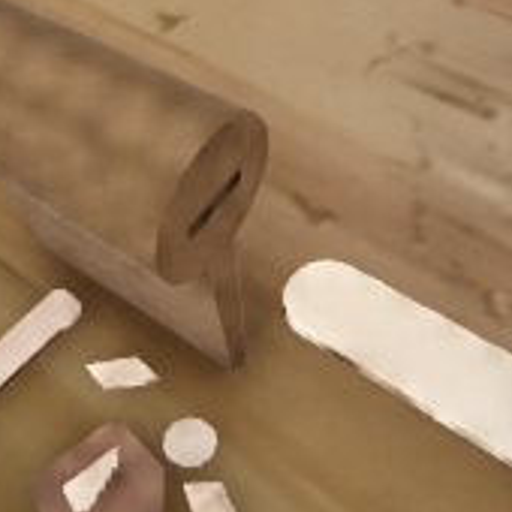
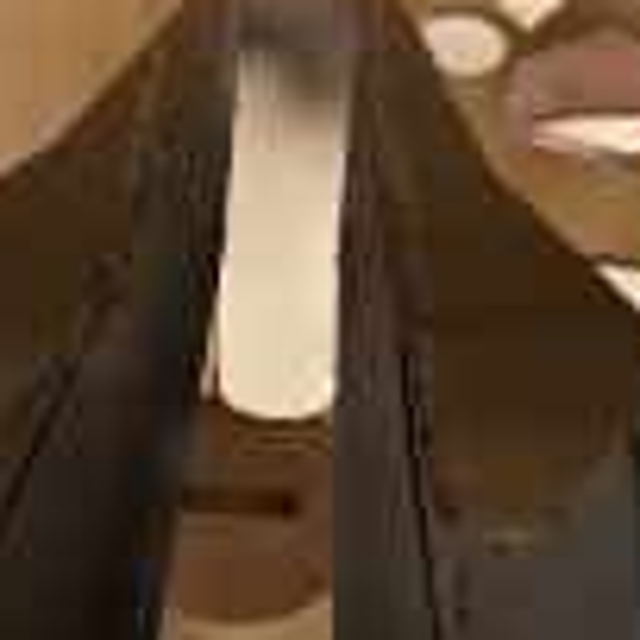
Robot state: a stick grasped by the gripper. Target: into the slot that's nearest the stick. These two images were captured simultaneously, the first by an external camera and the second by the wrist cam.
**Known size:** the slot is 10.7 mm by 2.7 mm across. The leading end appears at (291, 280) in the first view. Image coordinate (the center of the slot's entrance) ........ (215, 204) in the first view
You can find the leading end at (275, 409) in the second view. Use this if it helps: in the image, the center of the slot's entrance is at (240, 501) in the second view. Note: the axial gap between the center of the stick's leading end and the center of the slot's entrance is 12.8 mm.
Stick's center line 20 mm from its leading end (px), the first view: (453, 375)
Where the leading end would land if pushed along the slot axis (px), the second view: (272, 481)
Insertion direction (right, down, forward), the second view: [-0.04, 0.70, 0.71]
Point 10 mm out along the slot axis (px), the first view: (284, 242)
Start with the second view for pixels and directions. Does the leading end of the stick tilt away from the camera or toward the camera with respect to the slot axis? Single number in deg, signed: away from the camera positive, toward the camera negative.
0
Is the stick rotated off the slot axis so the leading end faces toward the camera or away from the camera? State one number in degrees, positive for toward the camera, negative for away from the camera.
0
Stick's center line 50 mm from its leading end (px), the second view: (294, 39)
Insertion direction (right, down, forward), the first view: [-0.76, -0.50, 0.41]
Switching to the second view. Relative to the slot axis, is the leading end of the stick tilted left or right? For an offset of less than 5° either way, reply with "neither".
neither
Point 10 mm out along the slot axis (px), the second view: (241, 446)
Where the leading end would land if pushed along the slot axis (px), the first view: (203, 230)
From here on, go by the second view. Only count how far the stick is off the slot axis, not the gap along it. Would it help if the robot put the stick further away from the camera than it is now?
No
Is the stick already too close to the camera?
No
